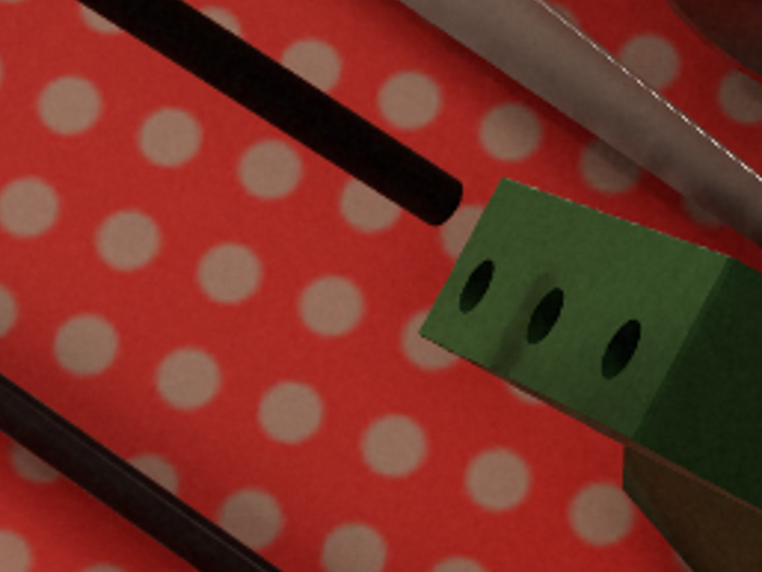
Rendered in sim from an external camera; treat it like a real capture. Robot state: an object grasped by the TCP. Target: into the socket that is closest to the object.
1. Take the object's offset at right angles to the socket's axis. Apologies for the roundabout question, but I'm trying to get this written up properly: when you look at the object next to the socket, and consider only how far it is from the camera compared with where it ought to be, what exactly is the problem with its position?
It's too far from the camera
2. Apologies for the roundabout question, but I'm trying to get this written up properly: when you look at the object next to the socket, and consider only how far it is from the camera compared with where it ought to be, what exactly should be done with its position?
Move it closer to the camera
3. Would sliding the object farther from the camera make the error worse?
Yes
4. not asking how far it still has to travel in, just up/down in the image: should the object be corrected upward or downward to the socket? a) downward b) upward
a
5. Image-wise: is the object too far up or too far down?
Too far up
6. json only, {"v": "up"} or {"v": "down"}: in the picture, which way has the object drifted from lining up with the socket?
{"v": "up"}
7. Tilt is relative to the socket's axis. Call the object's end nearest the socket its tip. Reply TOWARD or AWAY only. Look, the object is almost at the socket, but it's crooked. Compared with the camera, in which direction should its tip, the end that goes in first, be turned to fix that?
TOWARD
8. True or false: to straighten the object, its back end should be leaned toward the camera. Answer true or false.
false
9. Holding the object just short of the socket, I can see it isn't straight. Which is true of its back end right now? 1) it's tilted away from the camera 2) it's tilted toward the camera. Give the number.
2
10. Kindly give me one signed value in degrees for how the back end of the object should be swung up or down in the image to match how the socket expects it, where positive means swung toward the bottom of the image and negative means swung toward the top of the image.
+3°
